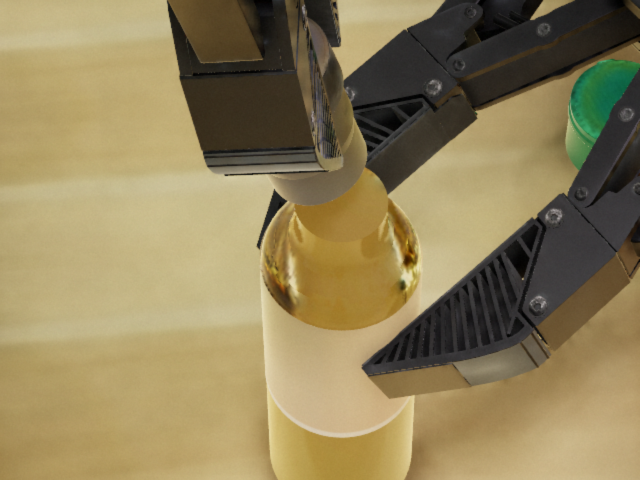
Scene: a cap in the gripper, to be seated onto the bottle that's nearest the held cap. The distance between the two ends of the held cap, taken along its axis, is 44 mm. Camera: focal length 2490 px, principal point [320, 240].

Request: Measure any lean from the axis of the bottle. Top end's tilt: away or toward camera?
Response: away
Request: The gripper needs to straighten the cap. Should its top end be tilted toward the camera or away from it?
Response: toward
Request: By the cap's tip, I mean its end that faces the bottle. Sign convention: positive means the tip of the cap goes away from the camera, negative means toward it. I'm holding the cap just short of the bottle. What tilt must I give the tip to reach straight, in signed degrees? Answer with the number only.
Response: 2
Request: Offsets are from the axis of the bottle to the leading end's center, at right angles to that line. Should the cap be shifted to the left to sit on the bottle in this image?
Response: No
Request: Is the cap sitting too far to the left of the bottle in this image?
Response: Yes
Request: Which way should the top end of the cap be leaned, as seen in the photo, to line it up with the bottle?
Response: Right
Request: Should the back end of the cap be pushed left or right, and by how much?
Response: Right, 17°
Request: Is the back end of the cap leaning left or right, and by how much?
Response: Left, 17°
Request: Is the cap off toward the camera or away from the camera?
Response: away from the camera
